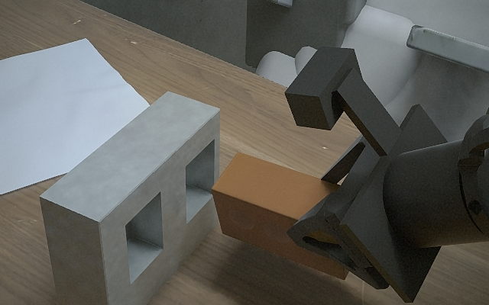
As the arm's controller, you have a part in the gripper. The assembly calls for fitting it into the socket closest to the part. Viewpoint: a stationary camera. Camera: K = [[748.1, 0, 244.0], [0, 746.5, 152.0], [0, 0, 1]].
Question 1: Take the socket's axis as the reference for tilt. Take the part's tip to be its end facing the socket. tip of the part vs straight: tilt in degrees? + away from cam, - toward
+3°

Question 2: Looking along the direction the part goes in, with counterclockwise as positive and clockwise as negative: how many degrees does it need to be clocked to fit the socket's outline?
-14°

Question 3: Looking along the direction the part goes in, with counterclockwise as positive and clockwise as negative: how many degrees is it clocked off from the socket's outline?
14°

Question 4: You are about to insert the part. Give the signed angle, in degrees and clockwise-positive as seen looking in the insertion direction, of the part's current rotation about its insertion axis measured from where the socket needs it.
-14°

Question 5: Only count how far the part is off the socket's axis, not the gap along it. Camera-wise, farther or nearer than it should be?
Farther
